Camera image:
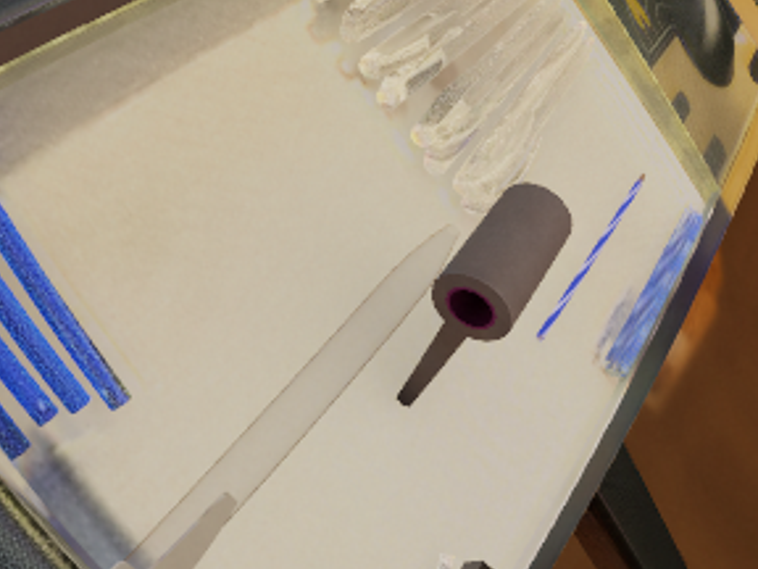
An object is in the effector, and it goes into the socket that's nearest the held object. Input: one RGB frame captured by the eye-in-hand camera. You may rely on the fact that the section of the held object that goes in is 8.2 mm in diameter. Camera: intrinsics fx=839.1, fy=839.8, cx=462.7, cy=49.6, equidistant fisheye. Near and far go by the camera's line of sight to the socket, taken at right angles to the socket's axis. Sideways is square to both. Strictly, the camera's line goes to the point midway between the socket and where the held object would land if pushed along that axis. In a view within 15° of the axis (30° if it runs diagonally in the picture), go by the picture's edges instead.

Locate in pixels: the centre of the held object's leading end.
(453,229)
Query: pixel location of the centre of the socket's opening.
(470,308)
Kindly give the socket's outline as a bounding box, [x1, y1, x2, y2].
[449, 289, 492, 326]
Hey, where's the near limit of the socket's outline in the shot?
(480,296)
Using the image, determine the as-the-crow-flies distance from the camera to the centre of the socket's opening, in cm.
20.6 cm
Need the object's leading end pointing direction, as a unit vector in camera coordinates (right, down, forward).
[0.51, -0.47, 0.72]
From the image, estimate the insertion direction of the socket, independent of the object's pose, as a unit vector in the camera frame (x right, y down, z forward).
[0.45, -0.42, 0.79]
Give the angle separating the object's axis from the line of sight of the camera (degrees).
53.2°
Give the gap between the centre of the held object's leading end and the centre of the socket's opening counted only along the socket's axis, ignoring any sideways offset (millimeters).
2 mm
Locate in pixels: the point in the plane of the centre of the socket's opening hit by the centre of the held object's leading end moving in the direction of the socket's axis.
(457,224)
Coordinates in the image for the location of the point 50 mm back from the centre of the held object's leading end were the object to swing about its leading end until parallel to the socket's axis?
(328,381)
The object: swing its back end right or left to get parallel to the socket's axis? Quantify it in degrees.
right, 1.5°
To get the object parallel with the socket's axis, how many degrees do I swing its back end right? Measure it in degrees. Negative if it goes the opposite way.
1.5
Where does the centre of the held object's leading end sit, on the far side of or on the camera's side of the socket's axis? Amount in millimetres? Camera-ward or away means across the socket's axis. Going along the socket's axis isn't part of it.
camera's side, 21 mm
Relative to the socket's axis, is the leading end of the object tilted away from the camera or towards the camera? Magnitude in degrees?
towards, 5.8°
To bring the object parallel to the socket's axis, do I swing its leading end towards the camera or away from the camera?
away
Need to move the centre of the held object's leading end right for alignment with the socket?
yes
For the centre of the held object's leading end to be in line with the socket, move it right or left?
right
